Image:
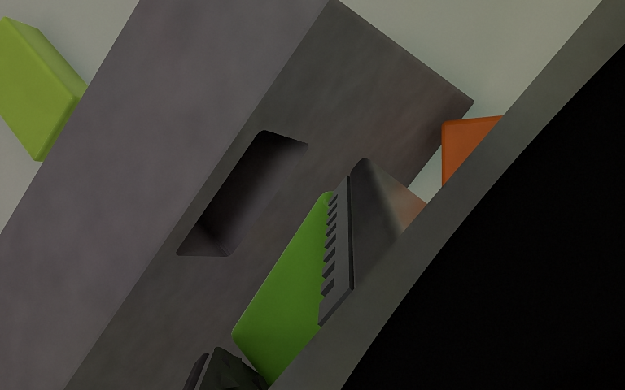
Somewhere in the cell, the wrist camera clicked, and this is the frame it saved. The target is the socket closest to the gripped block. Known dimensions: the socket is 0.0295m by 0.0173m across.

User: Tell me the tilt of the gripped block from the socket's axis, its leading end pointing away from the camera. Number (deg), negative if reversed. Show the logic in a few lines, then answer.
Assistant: If it were straight, the gripped block would be seen about 67° from end-on
It's seen about 67° from end-on
Its tail end leans 67 - 67 = 0°
=> 0
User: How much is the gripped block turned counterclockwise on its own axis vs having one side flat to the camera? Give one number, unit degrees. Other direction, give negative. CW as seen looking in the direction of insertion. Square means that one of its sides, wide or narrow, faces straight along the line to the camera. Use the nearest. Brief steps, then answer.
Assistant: Across its leading end, its midline runs from (261, 325) to (355, 185)
Square to the camera, that would run from (234, 325) to (375, 195)
So it's rolled about 31° counterclockwise
=> 31
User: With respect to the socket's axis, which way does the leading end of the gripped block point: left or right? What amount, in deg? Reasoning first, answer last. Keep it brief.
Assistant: Leading end at (305, 259)
10 mm back along its center line: (348, 306)
If it were straight, that would be at (349, 305)
The difference has a component of 1.5 px left
At about 6.95 px/mm, that's 1.5 / 6.95 = 0.2 mm
Its tail end leans asin(0.2 / 10) = 1° that way, so its leading end points right
=> 1° right
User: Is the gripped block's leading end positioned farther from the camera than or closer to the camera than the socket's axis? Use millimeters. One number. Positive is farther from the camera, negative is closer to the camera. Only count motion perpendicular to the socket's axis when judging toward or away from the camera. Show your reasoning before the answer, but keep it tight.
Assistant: Leading end at (305, 259), socket at (244, 198)
Gap along the axis ≈ 25.5 mm
Pushed straight in, it lands at (209, 159)
Its miss has a component of 52.3 px closer to the camera
Scale that way ≈ 3.02 px/mm
Offset = 52.3 / 3.02 = 17.3 mm
=> -17.3
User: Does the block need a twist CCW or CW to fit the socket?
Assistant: It needs a 9° twist CW.
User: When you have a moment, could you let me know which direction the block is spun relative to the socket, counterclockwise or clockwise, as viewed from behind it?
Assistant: Counterclockwise
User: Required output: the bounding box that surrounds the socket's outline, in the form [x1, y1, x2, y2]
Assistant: [173, 128, 311, 256]
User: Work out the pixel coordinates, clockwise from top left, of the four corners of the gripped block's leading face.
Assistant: (321, 186), (385, 184), (293, 316), (224, 335)
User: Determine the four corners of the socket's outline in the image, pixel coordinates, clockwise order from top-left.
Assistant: (260, 128), (311, 144), (230, 256), (173, 255)
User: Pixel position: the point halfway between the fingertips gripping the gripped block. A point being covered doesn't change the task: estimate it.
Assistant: (340, 316)
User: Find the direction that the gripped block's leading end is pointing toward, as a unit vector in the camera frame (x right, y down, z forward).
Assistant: [-0.63, -0.64, 0.45]
